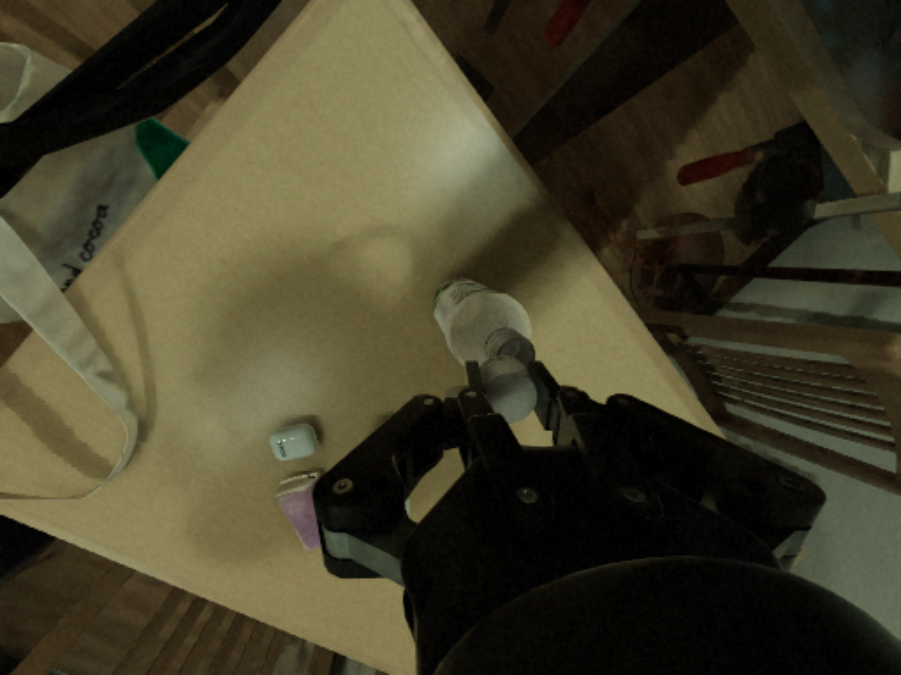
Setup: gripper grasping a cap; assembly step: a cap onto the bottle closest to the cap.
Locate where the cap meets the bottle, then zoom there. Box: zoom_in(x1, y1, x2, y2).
zoom_in(410, 310, 590, 490)
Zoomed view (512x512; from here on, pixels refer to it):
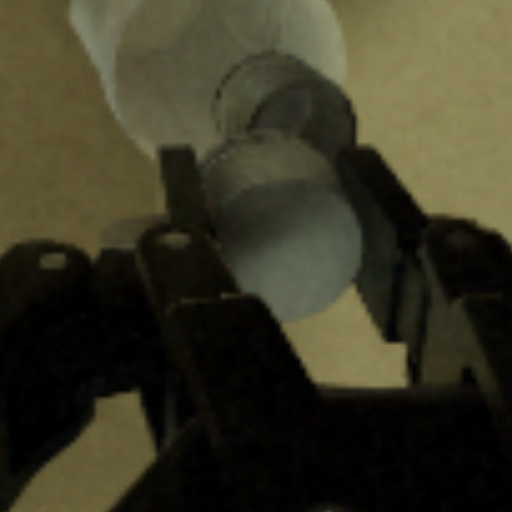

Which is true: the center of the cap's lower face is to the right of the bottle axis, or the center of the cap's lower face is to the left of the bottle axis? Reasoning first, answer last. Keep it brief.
Leading end at [260, 203], bottle at [302, 137]
Gap along the axis ≈ 4.5 mm
Pushed straight on, it lands at [253, 194]
Its miss has a component of 45.6 px to the left
Scale that way ≈ 4.53 px/mm
Offset = 45.6 / 4.53 = 10.1 mm
Final answer: Left

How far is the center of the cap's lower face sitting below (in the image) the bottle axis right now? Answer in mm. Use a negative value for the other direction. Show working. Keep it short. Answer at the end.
Leading end at [260, 203], bottle at [302, 137]
Gap along the axis ≈ 4.5 mm
Pushed straight on, it lands at [253, 194]
Its miss has a component of 54.6 px toward the bottom of the picture
Scale that way ≈ 4.35 px/mm
Offset = 54.6 / 4.35 = 12.6 mm
Final answer: 12.6

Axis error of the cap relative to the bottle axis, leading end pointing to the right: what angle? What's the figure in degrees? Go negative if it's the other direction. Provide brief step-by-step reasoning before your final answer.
Leading end at [260, 203]
20 mm back along its center line: [279, 245]
If it were straight, that would be at [294, 247]
The difference has a component of 15.1 px to the left
At about 5.19 px/mm, that's 15.1 / 5.19 = 2.9 mm
Its back end leans asin(2.9 / 20) = 8° that way, so its leading end points to the right
Final answer: 8

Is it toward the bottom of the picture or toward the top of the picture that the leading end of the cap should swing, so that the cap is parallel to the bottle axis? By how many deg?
2 degrees up

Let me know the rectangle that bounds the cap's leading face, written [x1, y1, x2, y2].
[182, 130, 337, 273]

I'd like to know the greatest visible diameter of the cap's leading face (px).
156

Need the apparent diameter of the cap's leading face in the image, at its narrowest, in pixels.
142

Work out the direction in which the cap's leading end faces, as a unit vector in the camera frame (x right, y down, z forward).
[-0.01, -0.25, 0.97]
